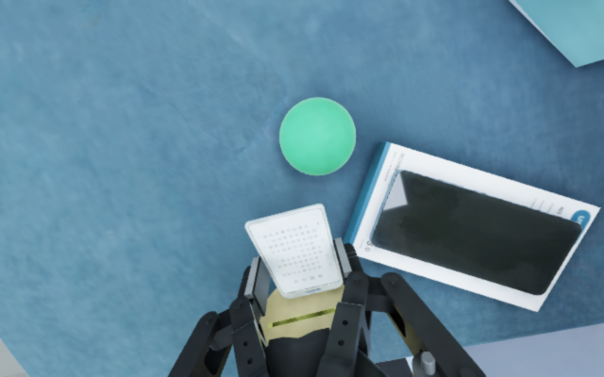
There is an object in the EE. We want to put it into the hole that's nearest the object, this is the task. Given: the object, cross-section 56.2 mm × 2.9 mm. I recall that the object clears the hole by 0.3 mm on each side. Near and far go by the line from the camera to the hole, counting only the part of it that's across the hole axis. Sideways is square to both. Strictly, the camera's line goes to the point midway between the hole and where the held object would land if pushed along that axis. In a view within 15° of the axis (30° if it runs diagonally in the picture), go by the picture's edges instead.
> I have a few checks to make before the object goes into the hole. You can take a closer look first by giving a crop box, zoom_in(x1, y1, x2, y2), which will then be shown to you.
zoom_in(200, 170, 400, 370)
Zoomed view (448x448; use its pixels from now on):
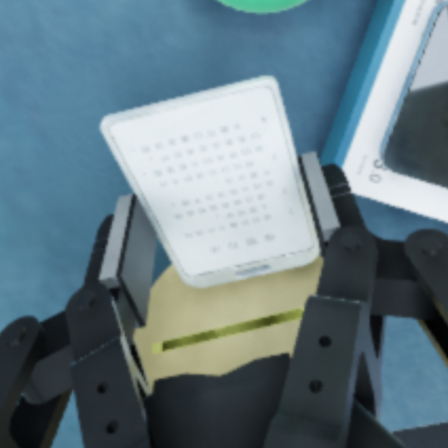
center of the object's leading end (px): [254, 273]
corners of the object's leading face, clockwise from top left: [199, 282], [310, 258], [311, 264], [199, 289]
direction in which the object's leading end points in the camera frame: [0.25, 0.81, 0.54]
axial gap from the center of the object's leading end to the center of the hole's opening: 2.3 mm
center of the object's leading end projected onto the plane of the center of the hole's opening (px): [256, 277]
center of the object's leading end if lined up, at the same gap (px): [230, 326]
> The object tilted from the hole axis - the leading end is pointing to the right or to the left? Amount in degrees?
3° left
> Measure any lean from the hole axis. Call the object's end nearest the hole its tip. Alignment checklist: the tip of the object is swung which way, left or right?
left
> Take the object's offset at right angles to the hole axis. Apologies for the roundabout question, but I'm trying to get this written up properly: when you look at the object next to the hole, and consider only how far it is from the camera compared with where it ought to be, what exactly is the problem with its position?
It's too far from the camera
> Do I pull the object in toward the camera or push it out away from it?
Pull it in toward the camera, 13.1 mm.
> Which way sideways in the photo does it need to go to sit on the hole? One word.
left
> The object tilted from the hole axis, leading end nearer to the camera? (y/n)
no
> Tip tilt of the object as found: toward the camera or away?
As found, the tip is tilted 3° away from the camera.
